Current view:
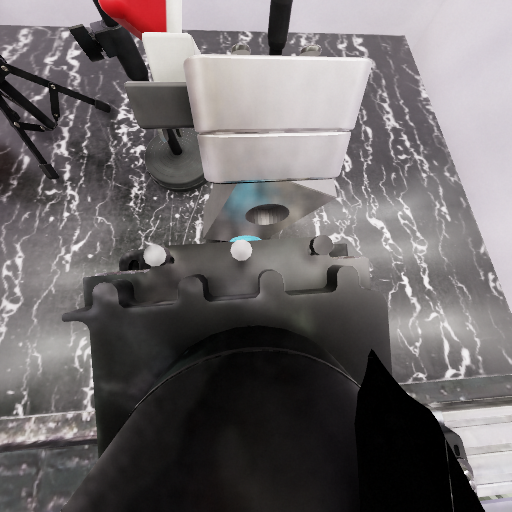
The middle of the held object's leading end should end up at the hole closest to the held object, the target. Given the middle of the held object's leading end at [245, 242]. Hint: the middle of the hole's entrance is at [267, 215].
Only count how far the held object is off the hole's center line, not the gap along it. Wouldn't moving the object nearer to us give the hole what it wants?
Yes
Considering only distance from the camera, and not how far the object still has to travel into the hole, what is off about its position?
It is too far from the camera
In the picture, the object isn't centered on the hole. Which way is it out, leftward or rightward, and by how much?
Leftward, 23.5 mm
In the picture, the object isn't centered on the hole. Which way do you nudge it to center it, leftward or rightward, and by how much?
Rightward, 23.5 mm
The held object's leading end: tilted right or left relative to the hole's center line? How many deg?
Left, 1 degree
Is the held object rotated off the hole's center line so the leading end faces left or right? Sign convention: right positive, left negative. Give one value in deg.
-1
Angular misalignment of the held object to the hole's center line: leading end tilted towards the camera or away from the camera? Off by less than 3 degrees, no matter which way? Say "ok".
Away
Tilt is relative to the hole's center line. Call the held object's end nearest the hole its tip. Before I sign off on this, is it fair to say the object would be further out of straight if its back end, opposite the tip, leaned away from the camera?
No
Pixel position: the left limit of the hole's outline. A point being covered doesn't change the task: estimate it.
[245, 217]
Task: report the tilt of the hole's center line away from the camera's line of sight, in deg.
64 degrees
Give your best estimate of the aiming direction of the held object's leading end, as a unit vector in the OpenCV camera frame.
[-0.07, -0.94, 0.35]
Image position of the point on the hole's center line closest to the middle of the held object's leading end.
[268, 237]
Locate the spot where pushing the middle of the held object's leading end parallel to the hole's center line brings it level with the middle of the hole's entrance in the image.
[244, 221]
